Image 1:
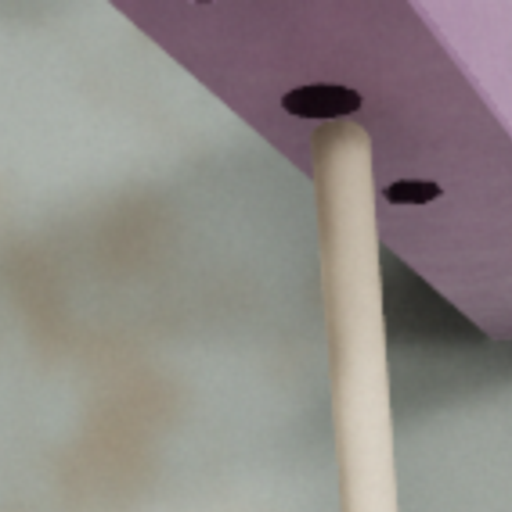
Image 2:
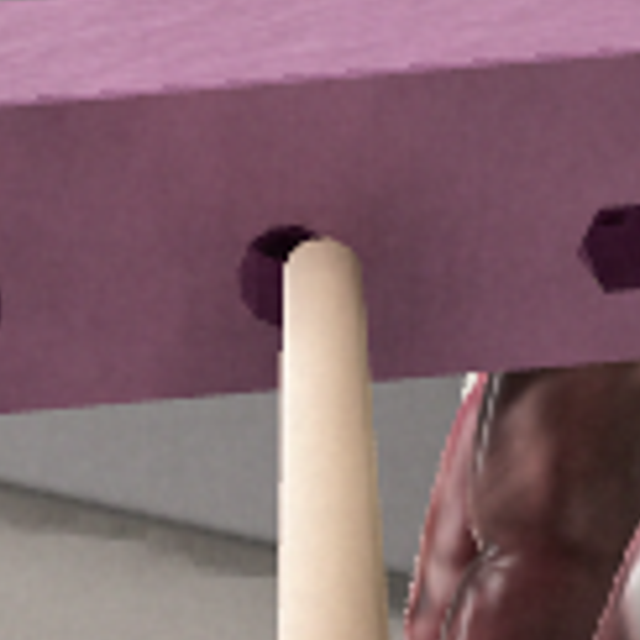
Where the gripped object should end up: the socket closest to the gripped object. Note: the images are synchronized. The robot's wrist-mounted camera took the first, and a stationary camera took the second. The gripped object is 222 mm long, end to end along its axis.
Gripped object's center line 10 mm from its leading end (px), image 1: (353, 281)
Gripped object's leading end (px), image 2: (322, 274)
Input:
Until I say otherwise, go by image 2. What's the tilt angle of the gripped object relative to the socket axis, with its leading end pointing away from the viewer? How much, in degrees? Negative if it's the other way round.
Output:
1
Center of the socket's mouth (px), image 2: (289, 277)
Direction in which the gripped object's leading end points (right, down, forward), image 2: [-0.04, -0.38, 0.92]
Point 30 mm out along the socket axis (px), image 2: (298, 476)
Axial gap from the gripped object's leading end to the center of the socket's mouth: 1.2 mm
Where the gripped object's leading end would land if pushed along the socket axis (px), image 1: (337, 111)
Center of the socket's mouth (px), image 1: (322, 101)
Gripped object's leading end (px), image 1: (338, 129)
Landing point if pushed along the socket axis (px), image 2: (322, 267)
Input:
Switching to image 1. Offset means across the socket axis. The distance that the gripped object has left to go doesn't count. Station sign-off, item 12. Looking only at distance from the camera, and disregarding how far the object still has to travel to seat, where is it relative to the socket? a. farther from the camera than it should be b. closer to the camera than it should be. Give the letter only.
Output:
a
